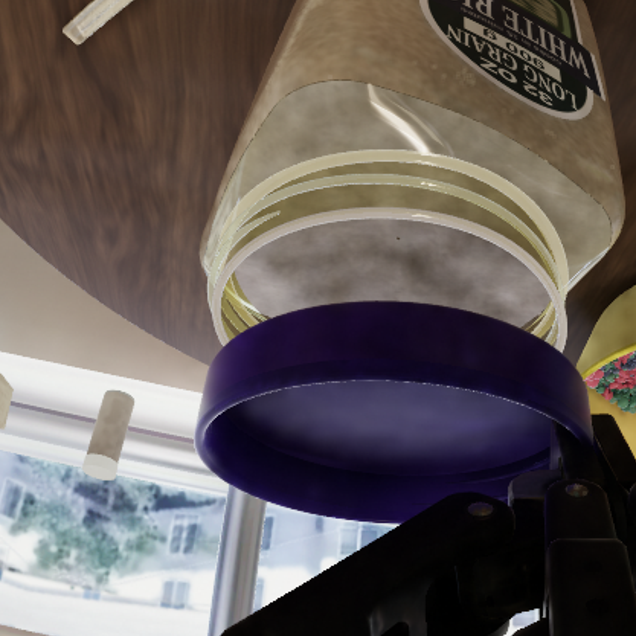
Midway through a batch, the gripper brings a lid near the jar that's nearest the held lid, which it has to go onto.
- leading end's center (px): (397, 405)
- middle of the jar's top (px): (386, 339)
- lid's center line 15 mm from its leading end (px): (395, 462)
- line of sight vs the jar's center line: 55°
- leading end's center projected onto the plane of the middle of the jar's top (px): (401, 357)
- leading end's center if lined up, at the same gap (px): (382, 387)

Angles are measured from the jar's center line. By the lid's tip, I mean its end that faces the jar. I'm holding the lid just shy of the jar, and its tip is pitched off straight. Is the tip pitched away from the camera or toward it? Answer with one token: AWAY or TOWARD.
TOWARD

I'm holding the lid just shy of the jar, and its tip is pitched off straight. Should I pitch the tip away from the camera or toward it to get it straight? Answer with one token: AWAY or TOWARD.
AWAY

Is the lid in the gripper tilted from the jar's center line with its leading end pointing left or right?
left

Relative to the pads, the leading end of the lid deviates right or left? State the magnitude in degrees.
0°

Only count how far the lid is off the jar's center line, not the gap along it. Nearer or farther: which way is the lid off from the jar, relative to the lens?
Farther

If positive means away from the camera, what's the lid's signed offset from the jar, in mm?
+7.6 mm
